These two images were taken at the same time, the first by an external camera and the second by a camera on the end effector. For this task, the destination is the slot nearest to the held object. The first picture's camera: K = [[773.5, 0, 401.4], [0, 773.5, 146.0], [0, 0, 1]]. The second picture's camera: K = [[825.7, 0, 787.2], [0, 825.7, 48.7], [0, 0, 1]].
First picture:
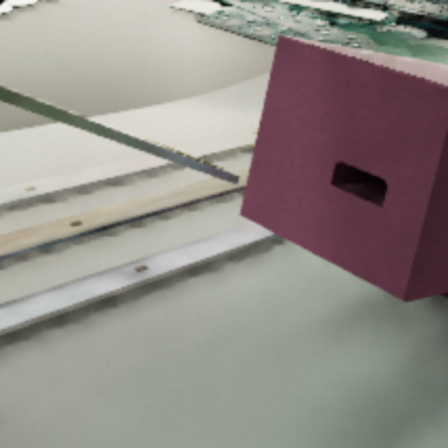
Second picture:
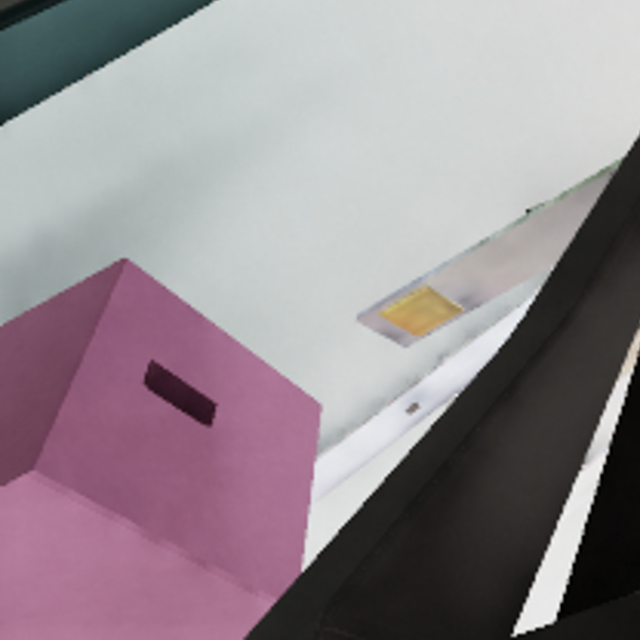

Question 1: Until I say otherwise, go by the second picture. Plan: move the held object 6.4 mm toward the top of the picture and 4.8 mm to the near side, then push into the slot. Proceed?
No. Swing the held object's back end 21.1° to the far side, pivoting on its leading end. Then make that move, and guide it straight in.
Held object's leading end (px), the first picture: (215, 171)
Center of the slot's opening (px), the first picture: (358, 182)
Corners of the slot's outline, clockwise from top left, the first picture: (336, 159), (388, 181), (382, 207), (330, 184)
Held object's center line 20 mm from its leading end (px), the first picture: (128, 139)
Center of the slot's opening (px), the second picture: (181, 394)
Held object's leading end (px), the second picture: (382, 331)
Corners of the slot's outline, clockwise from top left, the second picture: (150, 358), (217, 404), (210, 430), (141, 385)
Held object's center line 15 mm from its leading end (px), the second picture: (457, 287)
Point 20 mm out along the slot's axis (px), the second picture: (316, 316)
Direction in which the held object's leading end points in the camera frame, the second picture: [-0.83, 0.49, 0.25]
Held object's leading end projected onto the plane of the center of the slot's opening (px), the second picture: (224, 422)
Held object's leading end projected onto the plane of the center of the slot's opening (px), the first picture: (325, 169)
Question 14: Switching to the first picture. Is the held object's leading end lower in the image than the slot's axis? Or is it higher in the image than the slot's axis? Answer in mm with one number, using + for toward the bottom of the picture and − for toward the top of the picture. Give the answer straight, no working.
-2.5
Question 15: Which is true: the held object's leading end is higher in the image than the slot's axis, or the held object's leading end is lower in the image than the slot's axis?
Higher
